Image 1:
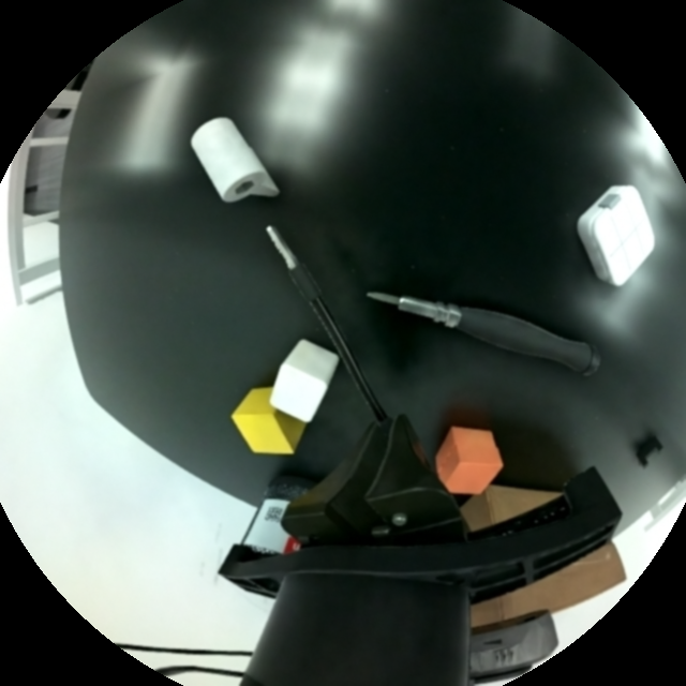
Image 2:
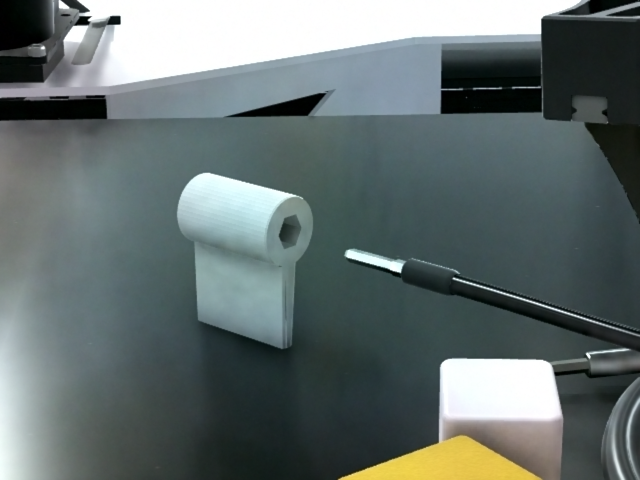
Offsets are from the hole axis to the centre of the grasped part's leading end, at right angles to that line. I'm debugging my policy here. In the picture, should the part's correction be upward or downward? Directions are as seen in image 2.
Upward

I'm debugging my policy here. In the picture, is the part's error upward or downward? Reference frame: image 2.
Downward
